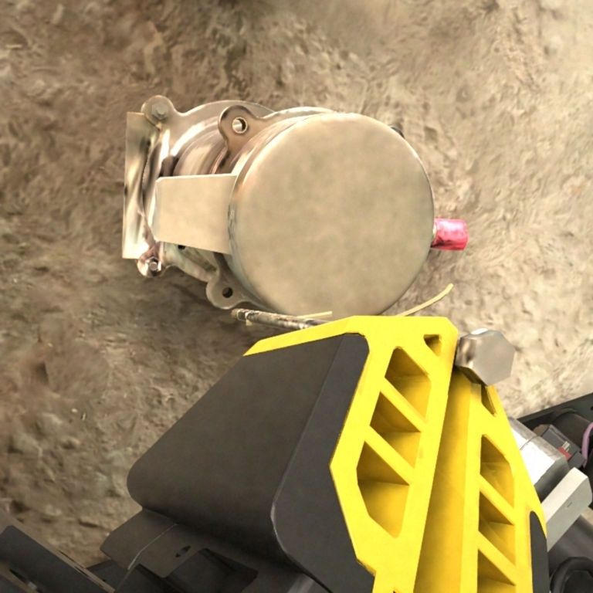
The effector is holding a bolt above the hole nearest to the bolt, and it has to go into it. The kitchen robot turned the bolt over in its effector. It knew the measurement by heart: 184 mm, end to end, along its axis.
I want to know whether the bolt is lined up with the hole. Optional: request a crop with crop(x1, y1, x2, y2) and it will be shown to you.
crop(170, 260, 270, 360)
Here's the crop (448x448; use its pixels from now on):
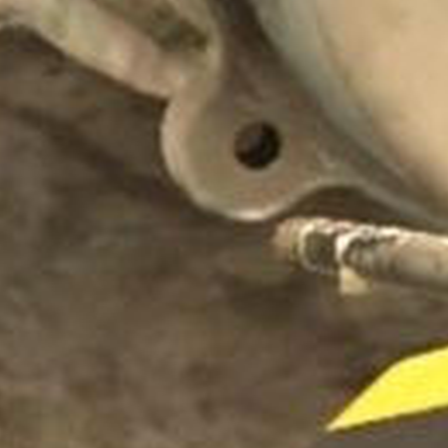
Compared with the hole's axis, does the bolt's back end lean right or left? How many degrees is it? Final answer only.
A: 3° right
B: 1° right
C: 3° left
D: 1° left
A
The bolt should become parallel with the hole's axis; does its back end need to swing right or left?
left
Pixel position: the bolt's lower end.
(295, 241)
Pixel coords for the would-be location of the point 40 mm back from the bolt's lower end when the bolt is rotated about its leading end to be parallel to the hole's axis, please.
(389, 349)
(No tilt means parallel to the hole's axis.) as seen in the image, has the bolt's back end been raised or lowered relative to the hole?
it's been raised.
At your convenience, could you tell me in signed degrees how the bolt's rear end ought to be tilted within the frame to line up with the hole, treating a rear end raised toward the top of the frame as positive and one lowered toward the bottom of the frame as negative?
-12°
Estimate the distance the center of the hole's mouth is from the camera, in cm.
30.7 cm
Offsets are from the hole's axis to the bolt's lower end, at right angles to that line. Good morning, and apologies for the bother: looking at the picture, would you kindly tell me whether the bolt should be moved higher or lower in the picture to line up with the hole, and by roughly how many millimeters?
Higher, by 4.4 mm
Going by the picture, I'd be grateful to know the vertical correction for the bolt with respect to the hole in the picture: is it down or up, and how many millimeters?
Up, 4.4 mm
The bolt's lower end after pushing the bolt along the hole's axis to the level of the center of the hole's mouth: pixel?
(244, 183)
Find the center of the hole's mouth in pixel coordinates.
(257, 145)
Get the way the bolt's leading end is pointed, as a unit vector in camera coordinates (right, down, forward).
[-0.36, -0.02, 0.93]
